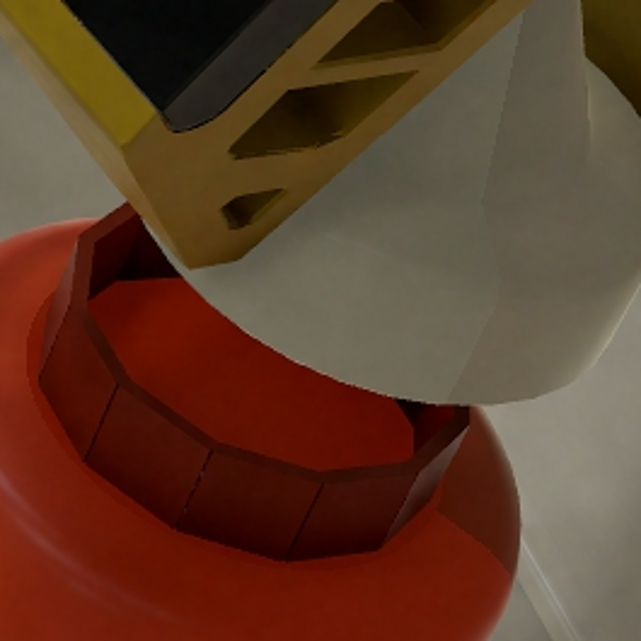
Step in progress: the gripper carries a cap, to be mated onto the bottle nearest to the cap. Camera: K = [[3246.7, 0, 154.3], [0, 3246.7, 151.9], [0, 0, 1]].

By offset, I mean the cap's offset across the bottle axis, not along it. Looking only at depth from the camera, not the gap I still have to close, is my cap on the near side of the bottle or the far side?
It's on the near side.
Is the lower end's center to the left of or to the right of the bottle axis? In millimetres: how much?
Right, 3 mm
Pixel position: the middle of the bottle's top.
[274, 327]
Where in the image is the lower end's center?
[368, 230]
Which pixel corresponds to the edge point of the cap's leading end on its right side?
[608, 343]
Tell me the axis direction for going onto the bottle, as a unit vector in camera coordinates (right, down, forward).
[-0.33, 0.75, 0.57]
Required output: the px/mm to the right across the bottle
12.5
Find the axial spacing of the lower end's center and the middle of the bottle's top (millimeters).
15 mm
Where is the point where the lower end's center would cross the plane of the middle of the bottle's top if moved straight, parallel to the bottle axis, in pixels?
[301, 366]
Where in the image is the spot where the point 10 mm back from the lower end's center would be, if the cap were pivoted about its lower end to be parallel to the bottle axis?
[417, 131]
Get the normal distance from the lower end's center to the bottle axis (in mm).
5 mm
